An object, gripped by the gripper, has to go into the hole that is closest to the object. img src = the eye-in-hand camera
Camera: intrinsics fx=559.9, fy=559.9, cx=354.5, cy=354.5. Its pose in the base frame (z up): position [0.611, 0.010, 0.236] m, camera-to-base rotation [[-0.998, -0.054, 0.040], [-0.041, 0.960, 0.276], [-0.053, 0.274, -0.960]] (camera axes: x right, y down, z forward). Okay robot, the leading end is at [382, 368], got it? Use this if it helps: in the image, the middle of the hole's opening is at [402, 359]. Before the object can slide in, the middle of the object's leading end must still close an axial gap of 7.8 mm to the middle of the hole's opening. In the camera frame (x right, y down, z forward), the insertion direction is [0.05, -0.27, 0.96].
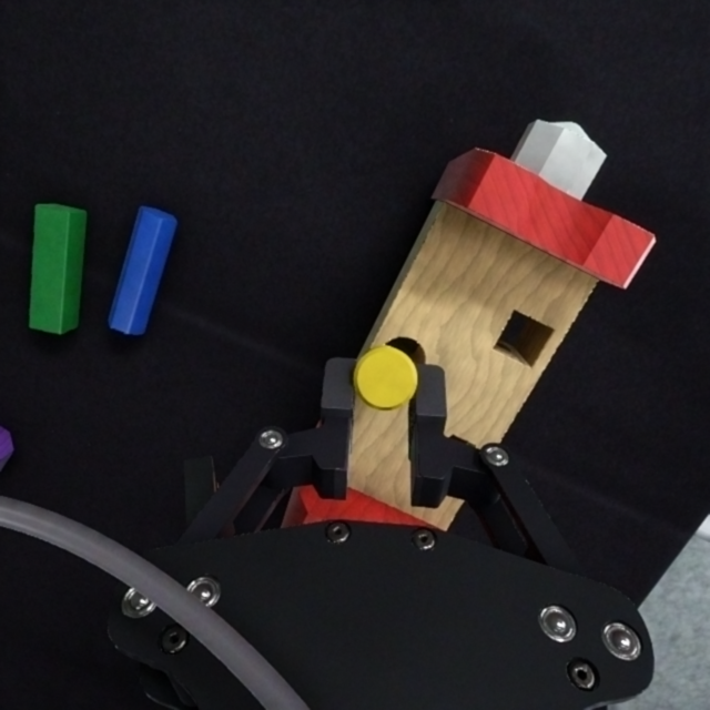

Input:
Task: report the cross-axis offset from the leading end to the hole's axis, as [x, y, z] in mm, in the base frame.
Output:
[-6.8, -1.1, 0.0]
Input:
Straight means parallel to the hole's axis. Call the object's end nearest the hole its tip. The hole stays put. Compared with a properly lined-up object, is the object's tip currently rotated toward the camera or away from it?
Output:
The tip is rotated 14° away from the camera.
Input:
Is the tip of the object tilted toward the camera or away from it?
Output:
away
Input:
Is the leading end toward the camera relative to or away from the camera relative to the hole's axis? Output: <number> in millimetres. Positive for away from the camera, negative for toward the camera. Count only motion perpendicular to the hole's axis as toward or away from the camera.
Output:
+0.4
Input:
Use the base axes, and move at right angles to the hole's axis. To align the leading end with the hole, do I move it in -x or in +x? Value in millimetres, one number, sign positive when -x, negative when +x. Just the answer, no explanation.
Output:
+6.8
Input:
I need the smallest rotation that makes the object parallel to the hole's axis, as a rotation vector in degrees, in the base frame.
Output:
[-14, 0, 0]
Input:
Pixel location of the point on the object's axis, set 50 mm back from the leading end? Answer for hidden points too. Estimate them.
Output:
[385, 378]
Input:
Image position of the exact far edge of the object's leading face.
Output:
[383, 390]
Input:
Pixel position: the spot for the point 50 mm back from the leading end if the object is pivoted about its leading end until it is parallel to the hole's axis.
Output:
[381, 426]
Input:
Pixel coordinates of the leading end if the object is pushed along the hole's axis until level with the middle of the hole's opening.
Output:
[382, 361]
